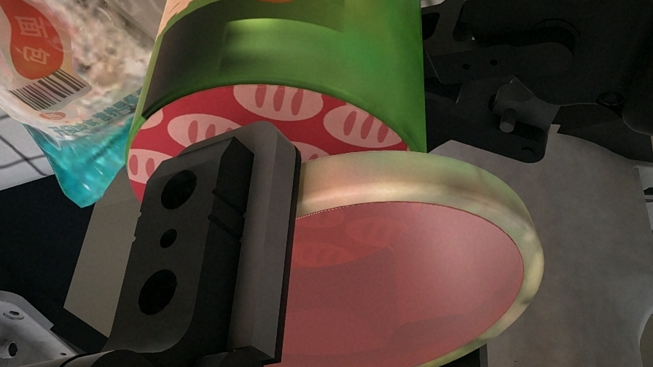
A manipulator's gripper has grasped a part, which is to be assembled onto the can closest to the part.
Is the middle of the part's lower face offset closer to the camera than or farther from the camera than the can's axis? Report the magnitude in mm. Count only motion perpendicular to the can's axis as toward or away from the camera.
8.1 mm closer
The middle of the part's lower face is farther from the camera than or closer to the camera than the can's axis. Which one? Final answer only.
Closer
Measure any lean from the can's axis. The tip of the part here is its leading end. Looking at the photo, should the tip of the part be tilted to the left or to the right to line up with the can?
To the right.
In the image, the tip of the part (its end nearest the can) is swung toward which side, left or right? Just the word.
left
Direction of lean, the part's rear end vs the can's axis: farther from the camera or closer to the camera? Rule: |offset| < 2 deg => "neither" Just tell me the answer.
Closer
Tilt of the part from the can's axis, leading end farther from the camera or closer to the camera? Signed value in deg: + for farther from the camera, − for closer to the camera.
3.5
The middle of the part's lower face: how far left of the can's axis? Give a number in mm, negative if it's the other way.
-17.8
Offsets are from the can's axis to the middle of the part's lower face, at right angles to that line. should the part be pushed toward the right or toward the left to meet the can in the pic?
toward the left
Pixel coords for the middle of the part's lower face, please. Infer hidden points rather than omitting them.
(355, 272)
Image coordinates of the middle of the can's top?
(276, 192)
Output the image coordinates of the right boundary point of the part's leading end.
(526, 259)
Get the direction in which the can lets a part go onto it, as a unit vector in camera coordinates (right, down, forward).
[0.04, -0.80, 0.60]
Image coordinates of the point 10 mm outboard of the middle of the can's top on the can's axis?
(271, 229)
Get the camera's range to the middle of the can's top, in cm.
16.6 cm
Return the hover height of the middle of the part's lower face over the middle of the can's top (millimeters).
23.8
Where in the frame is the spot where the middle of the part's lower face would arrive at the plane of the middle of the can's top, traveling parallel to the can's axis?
(359, 177)
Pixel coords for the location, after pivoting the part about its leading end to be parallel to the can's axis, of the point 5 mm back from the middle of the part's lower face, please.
(354, 294)
